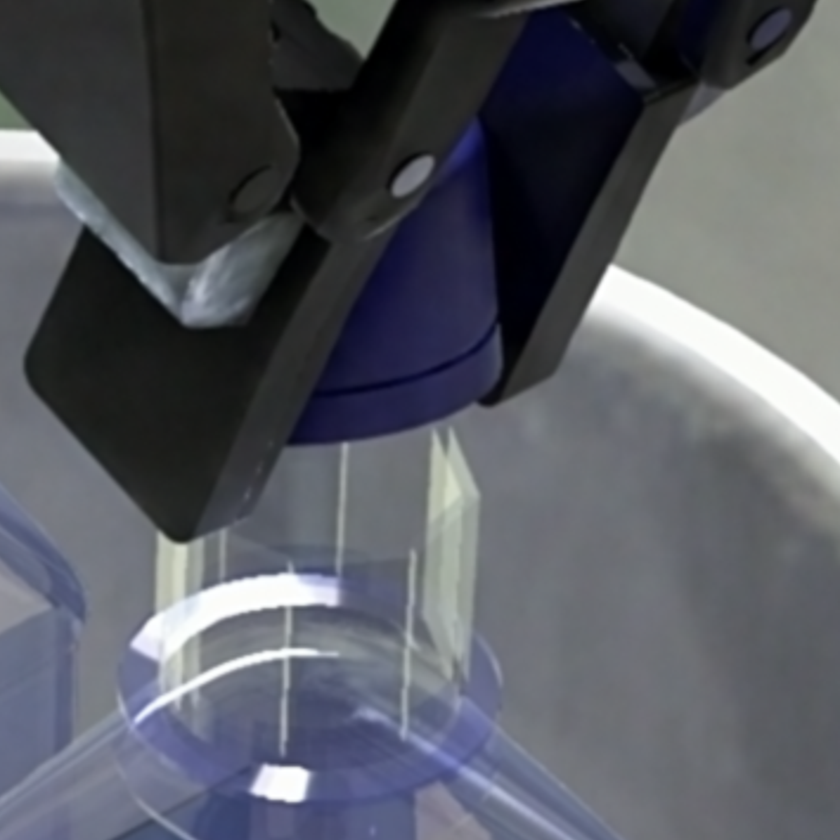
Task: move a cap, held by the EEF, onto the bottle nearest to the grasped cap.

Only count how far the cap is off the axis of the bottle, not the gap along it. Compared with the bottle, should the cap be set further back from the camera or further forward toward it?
Further forward
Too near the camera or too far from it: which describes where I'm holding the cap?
Too far from it.
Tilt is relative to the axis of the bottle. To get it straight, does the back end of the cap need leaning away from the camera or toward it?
Toward the camera
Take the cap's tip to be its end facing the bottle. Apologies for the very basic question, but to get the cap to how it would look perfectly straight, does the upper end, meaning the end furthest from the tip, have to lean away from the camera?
No
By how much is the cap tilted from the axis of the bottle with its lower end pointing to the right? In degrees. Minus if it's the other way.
6
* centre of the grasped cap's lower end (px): (307, 375)
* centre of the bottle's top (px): (319, 475)
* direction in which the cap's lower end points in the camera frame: [0.05, 0.93, 0.36]
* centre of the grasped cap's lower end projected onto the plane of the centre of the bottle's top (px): (305, 436)
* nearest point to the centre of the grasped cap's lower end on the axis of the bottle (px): (322, 413)
